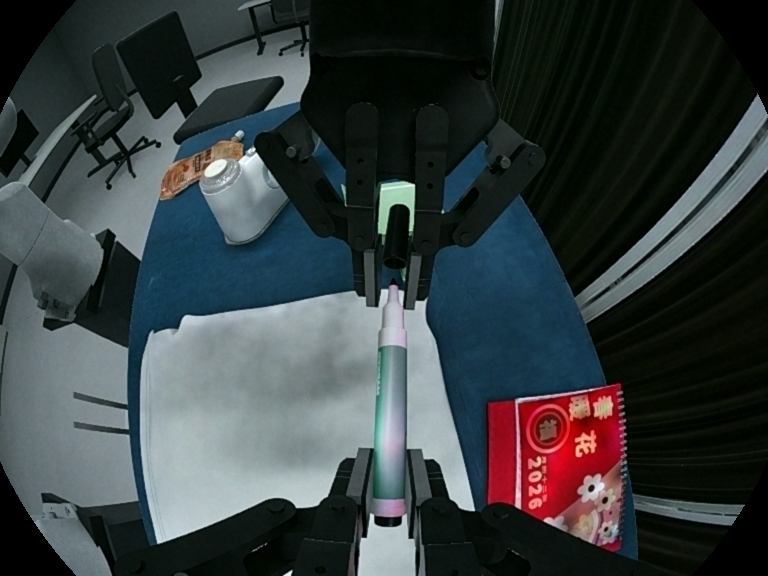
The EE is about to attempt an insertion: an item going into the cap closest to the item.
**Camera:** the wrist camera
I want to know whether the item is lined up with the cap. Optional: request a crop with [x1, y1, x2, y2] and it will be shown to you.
[350, 230, 450, 330]
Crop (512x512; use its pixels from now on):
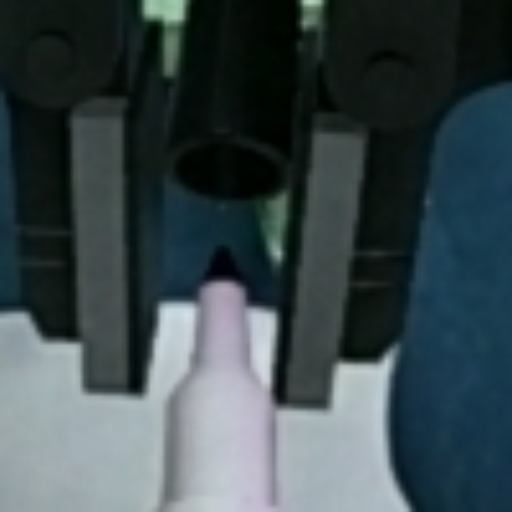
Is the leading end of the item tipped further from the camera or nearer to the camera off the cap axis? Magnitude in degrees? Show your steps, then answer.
If it were straight, the item would be seen about 62° from end-on
It's seen about 55° from end-on
Its back end leans 62 - 55 = 7° nearer to the camera, so its leading end points further from the camera
So: 7 degrees further
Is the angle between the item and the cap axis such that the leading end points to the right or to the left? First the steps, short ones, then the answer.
Leading end at (222, 250)
30 mm back along its center line: (219, 490)
If it were straight, that would be at (197, 501)
The difference has a component of 20.4 px to the right
At about 9.65 px/mm, that's 20.4 / 9.65 = 2.1 mm
Its back end leans asin(2.1 / 30) = 4° that way, so its leading end points to the left
So: left
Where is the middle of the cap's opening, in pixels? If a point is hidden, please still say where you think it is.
(227, 172)
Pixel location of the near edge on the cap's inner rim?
(230, 144)
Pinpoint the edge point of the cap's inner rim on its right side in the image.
(280, 178)
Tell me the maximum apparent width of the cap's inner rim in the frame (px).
106
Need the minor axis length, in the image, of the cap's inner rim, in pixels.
55
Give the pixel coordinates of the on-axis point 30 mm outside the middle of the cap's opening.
(203, 410)
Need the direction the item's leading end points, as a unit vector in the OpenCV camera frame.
[0.03, -0.84, 0.55]
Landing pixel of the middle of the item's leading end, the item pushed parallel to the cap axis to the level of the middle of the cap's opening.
(230, 171)
